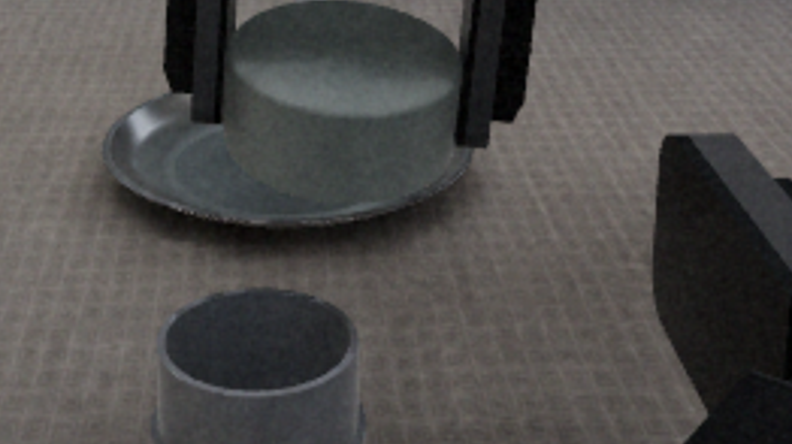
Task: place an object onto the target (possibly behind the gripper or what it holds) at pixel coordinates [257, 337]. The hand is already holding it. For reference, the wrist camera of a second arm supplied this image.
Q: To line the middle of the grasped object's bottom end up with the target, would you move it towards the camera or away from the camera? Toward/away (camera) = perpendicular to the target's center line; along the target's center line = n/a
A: Towards

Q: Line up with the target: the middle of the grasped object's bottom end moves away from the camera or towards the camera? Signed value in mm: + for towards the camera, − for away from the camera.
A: 15.4

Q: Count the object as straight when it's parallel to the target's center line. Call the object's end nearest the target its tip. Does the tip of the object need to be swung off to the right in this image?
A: Yes.

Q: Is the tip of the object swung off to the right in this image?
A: No.

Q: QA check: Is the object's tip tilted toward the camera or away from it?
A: The tip is tilted 10° away from the camera.

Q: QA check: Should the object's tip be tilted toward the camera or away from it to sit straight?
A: The tip should be tilted 10° toward the camera.

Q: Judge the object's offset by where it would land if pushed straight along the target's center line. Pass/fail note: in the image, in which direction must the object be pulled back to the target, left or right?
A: Left

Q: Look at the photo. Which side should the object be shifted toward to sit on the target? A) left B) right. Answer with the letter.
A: A
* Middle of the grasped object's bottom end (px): (338,137)
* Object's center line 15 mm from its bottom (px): (343,79)
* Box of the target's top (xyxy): [156, 288, 356, 394]
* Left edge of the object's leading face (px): (223,131)
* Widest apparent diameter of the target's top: 201 px
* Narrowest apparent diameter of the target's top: 107 px
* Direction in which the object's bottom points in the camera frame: [-0.06, 0.90, 0.42]
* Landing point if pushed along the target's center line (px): (337,302)
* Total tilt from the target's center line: 10°
